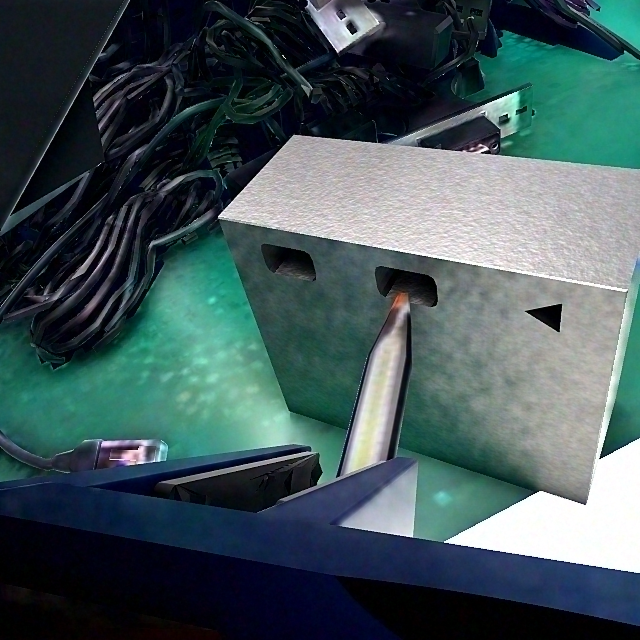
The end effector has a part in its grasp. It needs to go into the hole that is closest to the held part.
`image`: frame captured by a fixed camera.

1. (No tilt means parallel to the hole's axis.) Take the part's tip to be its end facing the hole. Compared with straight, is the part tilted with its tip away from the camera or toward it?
It's tilted with its tip away from the camera.
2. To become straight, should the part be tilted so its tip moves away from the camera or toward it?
It should be tilted so its tip moves toward the camera.
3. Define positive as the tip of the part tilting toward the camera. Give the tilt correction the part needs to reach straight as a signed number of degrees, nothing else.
5
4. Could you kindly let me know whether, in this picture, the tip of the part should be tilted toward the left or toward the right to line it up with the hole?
The tip should be tilted toward the right.
